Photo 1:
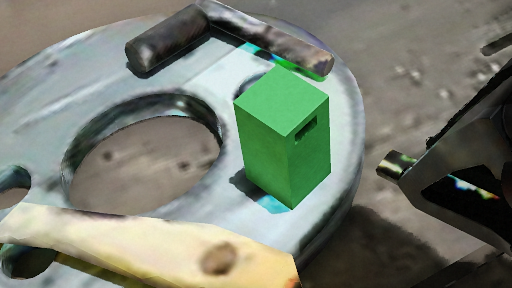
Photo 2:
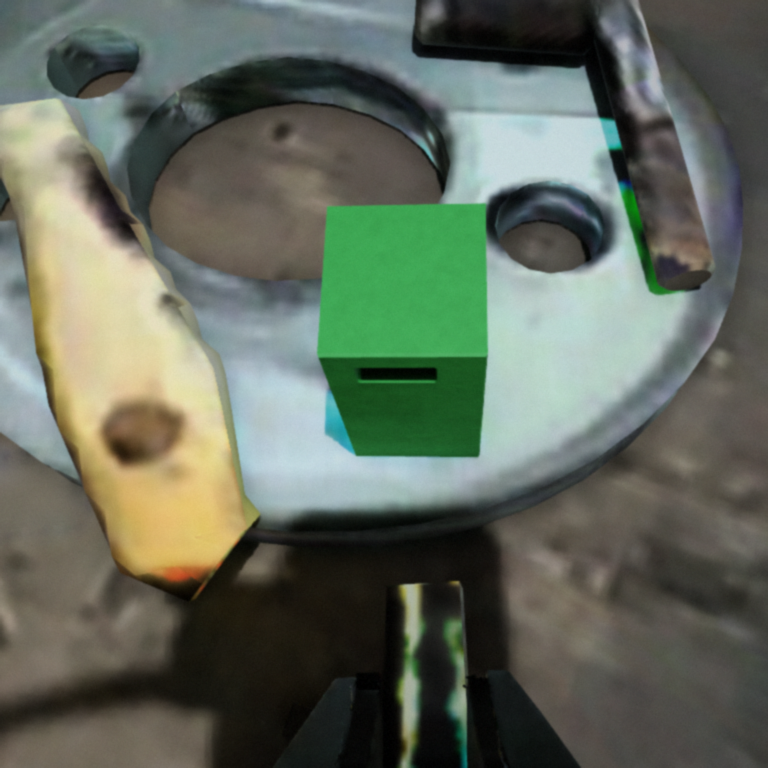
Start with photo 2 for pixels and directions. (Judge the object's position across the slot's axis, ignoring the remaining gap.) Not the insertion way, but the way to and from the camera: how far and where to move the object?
2.7 mm farther from the camera
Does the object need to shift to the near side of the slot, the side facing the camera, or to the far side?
far
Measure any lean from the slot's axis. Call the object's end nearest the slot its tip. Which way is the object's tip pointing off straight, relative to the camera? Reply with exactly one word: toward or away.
away
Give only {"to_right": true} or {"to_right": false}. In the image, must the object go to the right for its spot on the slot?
{"to_right": false}
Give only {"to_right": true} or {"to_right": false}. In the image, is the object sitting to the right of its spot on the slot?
{"to_right": true}
